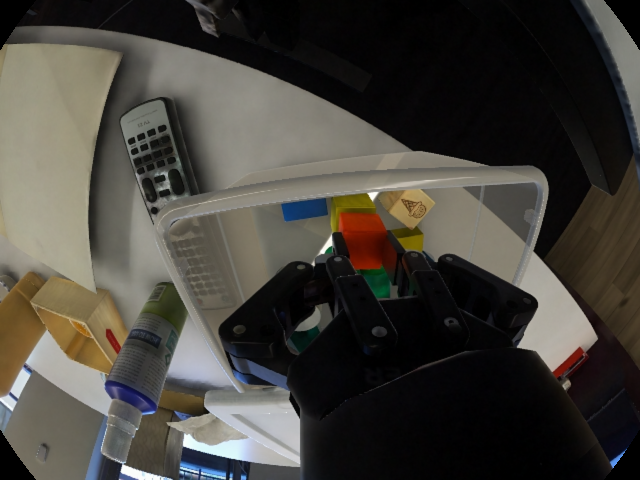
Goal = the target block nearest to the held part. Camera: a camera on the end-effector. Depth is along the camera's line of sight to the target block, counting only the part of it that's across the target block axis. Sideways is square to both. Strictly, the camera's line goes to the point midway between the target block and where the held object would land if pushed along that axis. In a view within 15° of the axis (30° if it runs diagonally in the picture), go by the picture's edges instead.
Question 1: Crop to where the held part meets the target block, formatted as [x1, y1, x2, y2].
[320, 190, 420, 290]
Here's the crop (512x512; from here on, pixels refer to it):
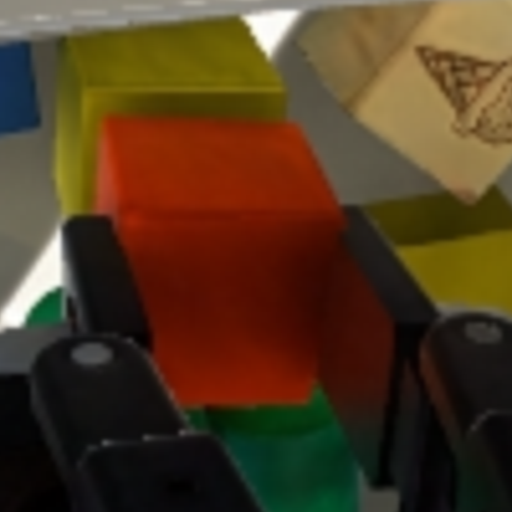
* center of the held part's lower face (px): (190, 208)
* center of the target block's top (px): (182, 182)
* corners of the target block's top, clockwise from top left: (82, 90), (292, 87), (271, 265), (75, 272)
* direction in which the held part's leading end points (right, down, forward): [-0.06, -0.52, 0.85]
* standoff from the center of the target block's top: 4.2 mm
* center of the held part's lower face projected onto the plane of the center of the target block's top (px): (185, 195)
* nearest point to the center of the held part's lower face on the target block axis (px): (187, 195)
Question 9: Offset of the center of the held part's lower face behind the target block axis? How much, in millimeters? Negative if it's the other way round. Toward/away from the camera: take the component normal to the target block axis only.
2.2
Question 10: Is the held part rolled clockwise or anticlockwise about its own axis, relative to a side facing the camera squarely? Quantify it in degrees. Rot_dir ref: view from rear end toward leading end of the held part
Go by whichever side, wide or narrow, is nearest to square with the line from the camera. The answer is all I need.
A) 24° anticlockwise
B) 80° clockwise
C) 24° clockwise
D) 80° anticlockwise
C
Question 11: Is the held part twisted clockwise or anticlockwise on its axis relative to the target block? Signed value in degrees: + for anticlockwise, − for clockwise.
-2
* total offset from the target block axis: 2.2 mm
